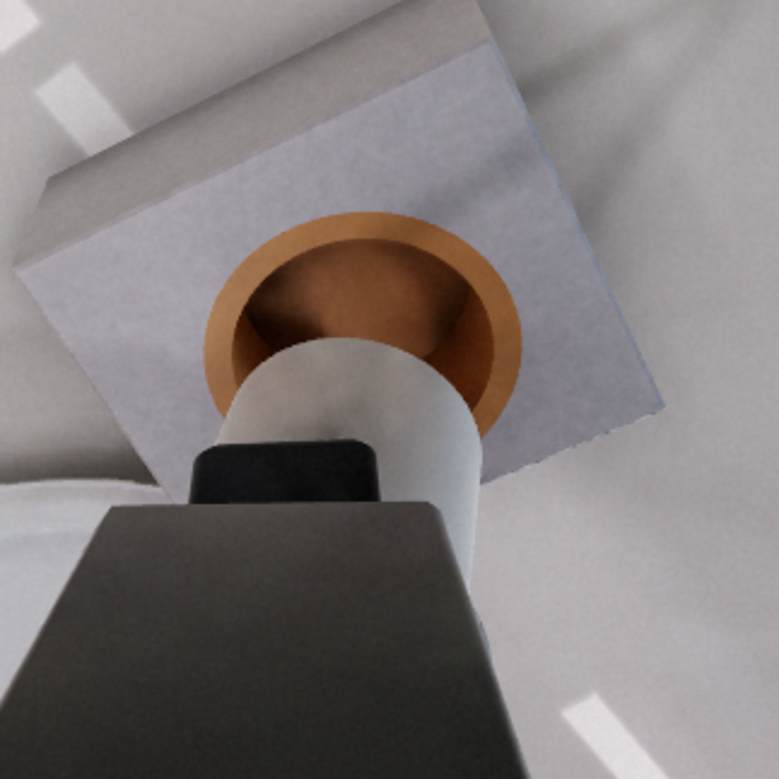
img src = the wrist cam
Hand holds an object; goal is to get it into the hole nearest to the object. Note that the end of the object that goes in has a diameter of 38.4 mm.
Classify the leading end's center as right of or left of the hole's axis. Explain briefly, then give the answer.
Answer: Leading end at [353, 445], hole at [362, 356]
Gap along the axis ≈ 19.6 mm
Pushed straight in, it lands at [347, 376]
Its miss has a component of 16.6 px left
Scale that way ≈ 6.17 px/mm
Offset = 16.6 / 6.17 = 2.7 mm
Final answer: Left
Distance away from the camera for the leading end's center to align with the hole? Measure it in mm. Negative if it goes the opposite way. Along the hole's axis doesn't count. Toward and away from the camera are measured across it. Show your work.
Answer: Leading end at [353, 445], hole at [362, 356]
Gap along the axis ≈ 19.6 mm
Pushed straight in, it lands at [347, 376]
Its miss has a component of 18.4 px away from the camera
Scale that way ≈ 5.29 px/mm
Offset = 18.4 / 5.29 = 3.5 mm
Final answer: -3.5
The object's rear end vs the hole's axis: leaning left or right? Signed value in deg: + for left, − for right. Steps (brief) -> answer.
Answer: Leading end at [353, 445]
10 mm back along its center line: [343, 485]
If it were straight, that would be at [356, 485]
The difference has a component of 13.0 px left
At about 7.02 px/mm, that's 13.0 / 7.02 = 1.9 mm
Its rear end leans asin(1.9 / 10) = 11° that way, so its leading end points right
Final answer: 11
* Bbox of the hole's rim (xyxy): [232, 239, 493, 464]
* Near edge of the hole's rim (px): [353, 238]
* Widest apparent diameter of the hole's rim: 262 px
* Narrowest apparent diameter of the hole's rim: 224 px
